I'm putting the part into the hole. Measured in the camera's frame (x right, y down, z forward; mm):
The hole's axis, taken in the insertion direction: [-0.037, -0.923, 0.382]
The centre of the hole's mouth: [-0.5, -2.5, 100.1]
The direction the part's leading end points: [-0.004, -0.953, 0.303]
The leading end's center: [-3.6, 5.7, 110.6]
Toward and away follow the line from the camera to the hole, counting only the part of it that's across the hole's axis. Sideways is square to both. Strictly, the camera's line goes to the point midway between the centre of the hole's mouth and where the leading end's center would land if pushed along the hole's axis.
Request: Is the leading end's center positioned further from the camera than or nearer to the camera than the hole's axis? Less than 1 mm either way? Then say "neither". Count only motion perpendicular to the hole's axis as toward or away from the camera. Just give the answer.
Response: further
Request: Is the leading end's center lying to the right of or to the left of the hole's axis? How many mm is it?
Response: left, 3.2 mm
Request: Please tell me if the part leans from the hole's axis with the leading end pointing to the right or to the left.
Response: right
